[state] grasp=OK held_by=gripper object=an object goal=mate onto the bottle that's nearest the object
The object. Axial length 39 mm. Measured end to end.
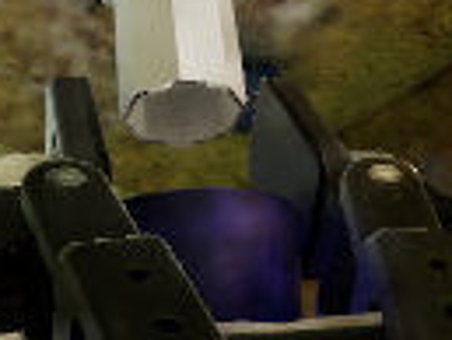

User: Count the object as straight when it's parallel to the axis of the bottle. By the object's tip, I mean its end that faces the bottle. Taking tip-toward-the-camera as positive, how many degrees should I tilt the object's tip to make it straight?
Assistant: -10 degrees
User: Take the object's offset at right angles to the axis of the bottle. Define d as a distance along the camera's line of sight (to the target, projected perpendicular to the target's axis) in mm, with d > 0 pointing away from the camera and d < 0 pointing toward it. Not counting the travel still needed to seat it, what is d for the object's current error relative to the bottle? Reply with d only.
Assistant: -3.7
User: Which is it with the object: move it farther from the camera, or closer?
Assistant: Move it farther from the camera, 3.7 mm.
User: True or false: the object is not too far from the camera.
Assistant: True
